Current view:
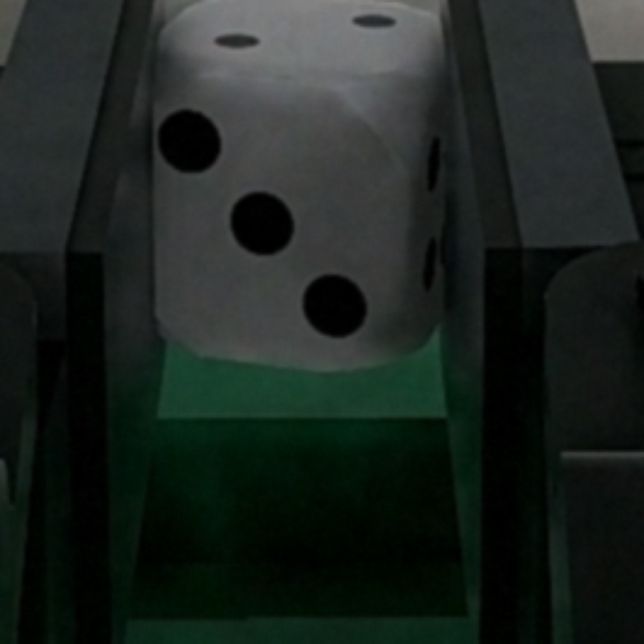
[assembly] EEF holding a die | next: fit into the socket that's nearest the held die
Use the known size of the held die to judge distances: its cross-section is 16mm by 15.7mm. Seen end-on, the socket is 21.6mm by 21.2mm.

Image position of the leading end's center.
(298, 315)
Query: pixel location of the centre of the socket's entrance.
(299, 511)
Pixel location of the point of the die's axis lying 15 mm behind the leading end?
(306, 49)
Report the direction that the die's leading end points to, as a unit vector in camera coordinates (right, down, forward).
[-0.04, 0.98, 0.18]
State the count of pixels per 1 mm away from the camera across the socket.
9.4
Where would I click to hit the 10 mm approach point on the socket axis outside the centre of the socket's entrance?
(304, 347)
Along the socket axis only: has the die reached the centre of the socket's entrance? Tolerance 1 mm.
No
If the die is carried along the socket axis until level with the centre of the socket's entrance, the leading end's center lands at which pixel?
(292, 516)
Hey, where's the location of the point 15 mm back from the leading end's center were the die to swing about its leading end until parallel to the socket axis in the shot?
(306, 56)
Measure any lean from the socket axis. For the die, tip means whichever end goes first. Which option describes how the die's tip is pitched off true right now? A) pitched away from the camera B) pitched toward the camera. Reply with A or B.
B
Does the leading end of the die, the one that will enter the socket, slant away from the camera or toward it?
toward
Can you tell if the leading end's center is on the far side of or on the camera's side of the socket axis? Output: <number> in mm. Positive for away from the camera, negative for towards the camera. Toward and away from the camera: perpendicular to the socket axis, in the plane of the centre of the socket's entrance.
-0.6
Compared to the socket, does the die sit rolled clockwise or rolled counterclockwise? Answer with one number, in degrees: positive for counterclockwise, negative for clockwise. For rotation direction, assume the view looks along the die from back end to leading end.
-18
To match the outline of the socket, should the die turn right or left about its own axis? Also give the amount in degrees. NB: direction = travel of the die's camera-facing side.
Right, 18°
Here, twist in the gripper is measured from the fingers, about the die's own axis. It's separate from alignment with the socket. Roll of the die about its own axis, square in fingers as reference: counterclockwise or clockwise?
Clockwise
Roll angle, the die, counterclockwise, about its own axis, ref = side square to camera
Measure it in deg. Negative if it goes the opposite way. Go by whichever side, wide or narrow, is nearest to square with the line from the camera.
-15
